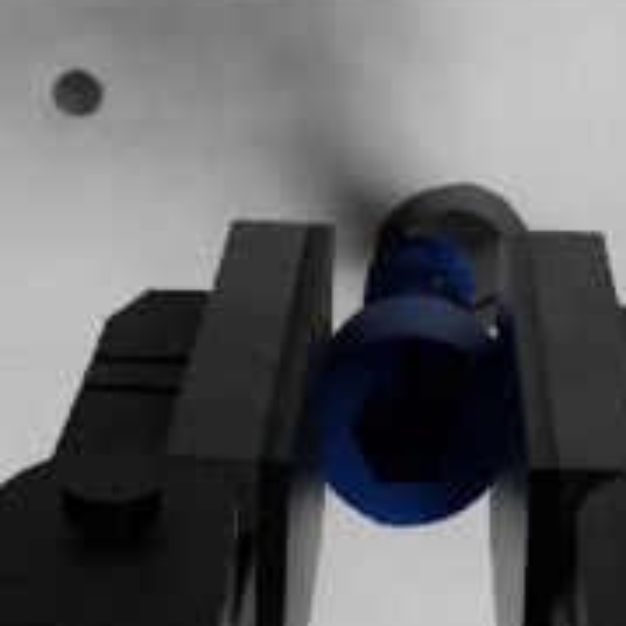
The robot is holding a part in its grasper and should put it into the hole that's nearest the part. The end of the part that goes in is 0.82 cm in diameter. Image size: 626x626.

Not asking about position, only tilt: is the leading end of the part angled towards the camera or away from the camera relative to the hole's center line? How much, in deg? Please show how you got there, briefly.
If it were straight, the part would be seen about 29° from end-on
It's seen about 19° from end-on
Its tail end leans 29 - 19 = 10° towards the camera, so its leading end points away from the camera
Answer: away, 10°

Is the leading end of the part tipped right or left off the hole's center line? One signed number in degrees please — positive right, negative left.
-1
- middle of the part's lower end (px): (420, 284)
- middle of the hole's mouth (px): (455, 261)
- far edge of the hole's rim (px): (450, 312)
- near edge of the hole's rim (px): (460, 209)
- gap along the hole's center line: 3.4 mm
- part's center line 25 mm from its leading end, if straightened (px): (399, 475)
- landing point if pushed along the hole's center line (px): (422, 262)
